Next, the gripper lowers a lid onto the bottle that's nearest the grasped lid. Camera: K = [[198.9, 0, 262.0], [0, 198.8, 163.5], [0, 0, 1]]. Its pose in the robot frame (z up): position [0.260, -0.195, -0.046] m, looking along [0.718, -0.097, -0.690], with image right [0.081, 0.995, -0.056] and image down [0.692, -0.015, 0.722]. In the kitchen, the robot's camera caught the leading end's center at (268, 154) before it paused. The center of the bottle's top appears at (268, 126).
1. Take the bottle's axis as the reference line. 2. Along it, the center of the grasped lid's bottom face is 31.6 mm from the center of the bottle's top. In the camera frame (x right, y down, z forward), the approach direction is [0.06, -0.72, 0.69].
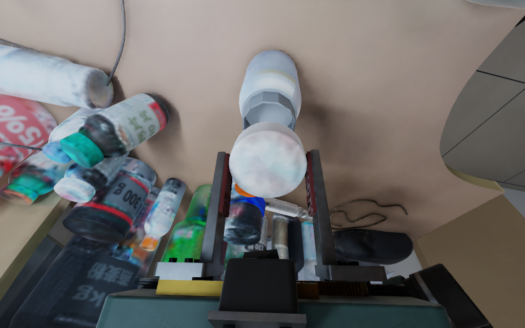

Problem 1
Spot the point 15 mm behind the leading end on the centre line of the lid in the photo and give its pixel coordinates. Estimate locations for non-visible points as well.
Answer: (267, 164)

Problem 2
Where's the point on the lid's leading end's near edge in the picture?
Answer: (270, 120)

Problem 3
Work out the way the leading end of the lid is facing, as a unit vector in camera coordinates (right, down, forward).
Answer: [0.05, -0.49, 0.87]

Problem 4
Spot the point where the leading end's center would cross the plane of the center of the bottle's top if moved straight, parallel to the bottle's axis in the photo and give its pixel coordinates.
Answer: (269, 129)

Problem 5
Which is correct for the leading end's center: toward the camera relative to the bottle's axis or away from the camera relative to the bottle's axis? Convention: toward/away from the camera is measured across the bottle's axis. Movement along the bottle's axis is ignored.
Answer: Away

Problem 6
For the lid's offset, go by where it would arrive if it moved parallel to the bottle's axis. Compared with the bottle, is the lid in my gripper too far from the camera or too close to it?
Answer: It's too far from the camera.

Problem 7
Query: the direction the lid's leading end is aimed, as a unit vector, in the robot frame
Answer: [0.29, -0.03, -0.96]

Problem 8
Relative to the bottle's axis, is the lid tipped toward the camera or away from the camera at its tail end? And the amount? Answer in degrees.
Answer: Toward, 17°

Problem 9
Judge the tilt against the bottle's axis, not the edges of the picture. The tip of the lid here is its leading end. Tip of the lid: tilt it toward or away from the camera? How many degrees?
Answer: Toward, 17°

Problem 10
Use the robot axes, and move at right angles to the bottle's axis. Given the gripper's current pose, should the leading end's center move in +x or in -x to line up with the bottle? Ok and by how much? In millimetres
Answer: -x, 3 mm

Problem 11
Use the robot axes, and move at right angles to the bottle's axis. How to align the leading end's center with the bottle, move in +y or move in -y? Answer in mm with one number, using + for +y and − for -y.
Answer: -1

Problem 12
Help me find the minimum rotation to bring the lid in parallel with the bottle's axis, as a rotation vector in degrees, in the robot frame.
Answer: [2, 17, 0]

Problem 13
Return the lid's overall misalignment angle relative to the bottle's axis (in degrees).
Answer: 17°
